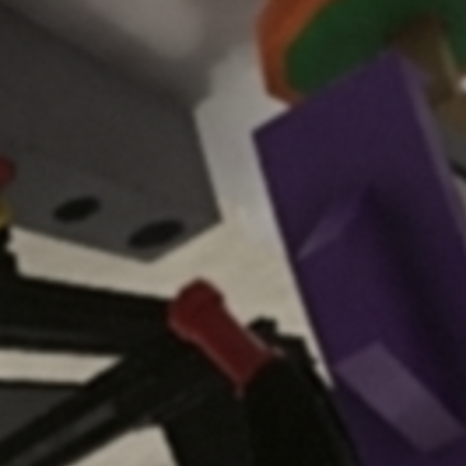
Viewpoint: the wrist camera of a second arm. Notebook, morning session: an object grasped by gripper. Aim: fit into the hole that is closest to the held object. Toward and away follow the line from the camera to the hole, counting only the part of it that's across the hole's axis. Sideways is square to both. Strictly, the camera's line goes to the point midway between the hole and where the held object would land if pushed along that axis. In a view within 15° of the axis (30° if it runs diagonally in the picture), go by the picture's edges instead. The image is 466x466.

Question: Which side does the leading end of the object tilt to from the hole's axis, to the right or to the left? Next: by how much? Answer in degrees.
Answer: left, 24 degrees

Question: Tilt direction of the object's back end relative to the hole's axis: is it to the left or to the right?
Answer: right

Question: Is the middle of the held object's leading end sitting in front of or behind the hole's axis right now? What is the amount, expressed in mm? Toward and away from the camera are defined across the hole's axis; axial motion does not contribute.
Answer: Unclear from this view: probably between 5.0 mm in front and 9.0 mm behind. A closer look or another angle would help.
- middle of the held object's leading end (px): (188, 299)
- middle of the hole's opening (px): (156, 234)
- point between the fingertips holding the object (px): (279, 374)
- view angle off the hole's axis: 69 degrees
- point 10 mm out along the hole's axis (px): (164, 262)
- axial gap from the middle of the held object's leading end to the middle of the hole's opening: 24.1 mm
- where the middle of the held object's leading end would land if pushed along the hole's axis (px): (168, 233)
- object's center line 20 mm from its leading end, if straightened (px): (207, 356)
